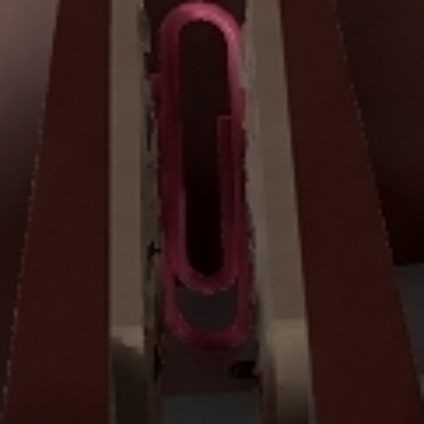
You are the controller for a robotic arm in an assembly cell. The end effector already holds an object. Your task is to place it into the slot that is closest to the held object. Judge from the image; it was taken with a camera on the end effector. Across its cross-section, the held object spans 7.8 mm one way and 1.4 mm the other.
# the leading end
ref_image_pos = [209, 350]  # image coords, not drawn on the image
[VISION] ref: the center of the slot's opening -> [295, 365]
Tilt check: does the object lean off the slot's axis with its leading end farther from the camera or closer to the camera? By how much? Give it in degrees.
2° farther
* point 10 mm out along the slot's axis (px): [281, 242]
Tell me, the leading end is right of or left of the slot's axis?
left
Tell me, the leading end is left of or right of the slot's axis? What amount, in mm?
6.3 mm left
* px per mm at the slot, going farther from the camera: 5.3
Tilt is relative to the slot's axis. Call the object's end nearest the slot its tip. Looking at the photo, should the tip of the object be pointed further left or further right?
It should be pointed further right.
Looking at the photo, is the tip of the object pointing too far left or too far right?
It's pointing too far left.
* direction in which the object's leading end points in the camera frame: [0.07, 0.96, 0.29]
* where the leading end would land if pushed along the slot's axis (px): [211, 363]
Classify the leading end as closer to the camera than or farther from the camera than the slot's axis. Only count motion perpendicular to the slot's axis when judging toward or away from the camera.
farther
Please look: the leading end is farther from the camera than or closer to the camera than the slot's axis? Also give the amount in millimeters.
2.0 mm farther
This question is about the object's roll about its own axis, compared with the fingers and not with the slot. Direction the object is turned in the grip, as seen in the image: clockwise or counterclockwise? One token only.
clockwise
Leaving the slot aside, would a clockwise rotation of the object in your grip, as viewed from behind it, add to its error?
Yes
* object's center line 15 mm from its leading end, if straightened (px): [186, 167]
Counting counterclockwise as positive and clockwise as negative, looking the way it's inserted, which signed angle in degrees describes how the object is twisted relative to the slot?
-15°
